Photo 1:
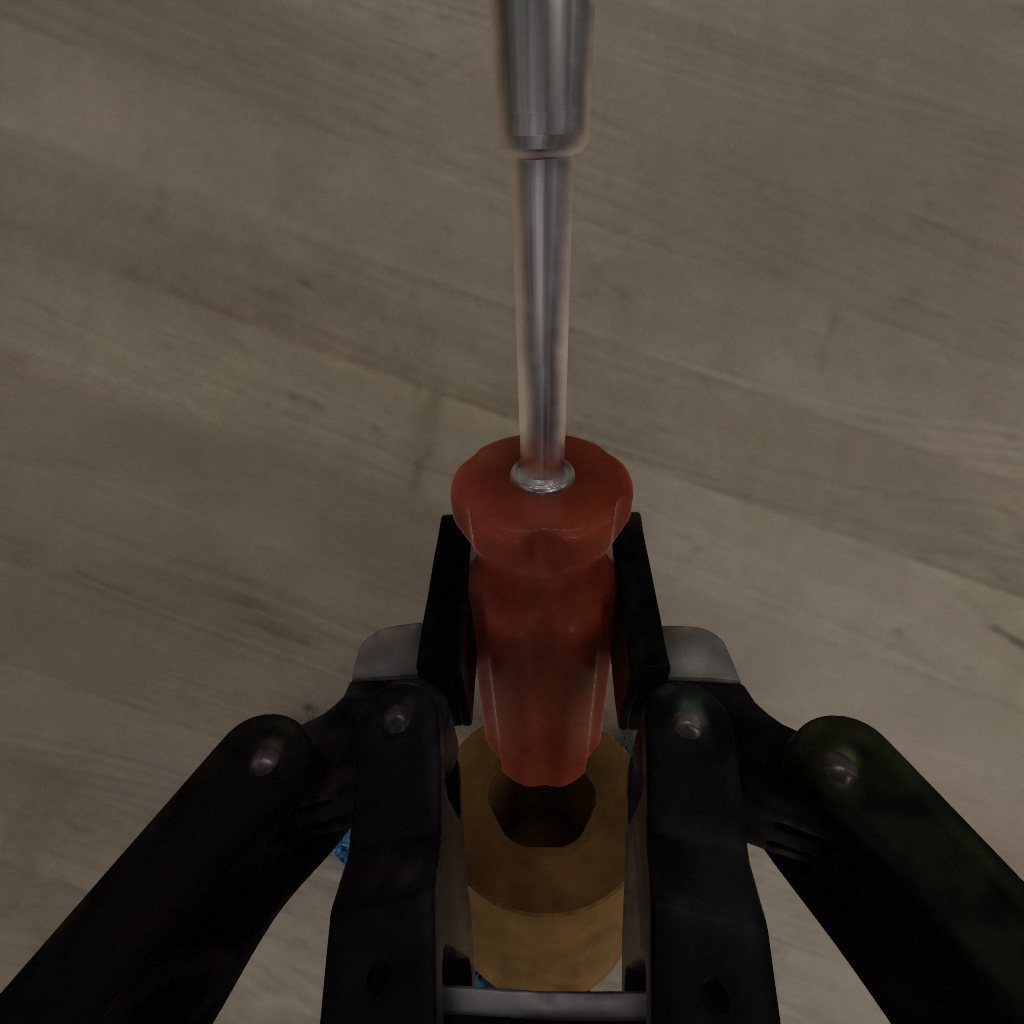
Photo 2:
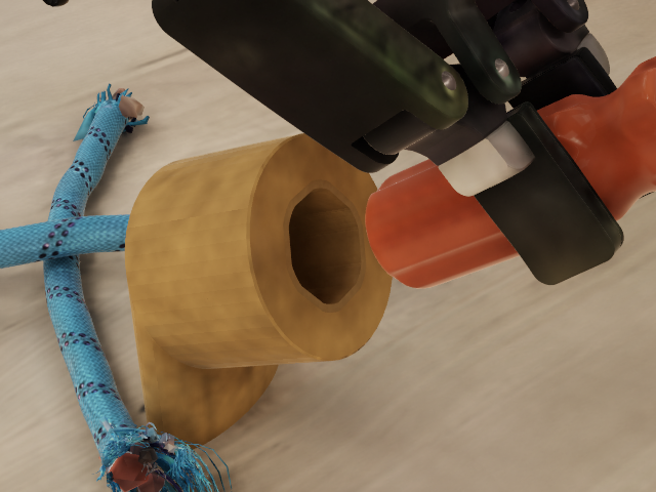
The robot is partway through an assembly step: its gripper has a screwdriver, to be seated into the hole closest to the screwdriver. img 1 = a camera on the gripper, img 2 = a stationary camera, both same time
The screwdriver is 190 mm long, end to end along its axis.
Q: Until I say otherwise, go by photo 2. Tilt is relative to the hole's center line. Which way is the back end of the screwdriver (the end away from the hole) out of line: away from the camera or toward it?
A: Toward it
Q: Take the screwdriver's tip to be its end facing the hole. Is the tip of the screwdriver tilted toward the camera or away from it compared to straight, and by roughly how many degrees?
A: Away from the camera, 4°
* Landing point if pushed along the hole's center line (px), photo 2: [326, 246]
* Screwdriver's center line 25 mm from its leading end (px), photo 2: [473, 206]
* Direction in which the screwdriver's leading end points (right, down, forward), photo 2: [-0.69, 0.29, 0.67]
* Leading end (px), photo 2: [398, 236]
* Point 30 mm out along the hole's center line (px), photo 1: [542, 720]
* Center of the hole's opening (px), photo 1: [541, 793]
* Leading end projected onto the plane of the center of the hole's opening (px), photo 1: [542, 793]
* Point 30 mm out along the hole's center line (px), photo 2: [418, 233]
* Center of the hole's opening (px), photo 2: [326, 245]
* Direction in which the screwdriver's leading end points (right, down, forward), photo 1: [0.04, 0.77, 0.63]
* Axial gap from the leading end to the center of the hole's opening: 23.6 mm
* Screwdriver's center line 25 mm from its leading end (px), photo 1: [542, 684]
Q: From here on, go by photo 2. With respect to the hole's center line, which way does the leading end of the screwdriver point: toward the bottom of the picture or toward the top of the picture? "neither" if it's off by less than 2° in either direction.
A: Down
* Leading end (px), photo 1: [543, 737]
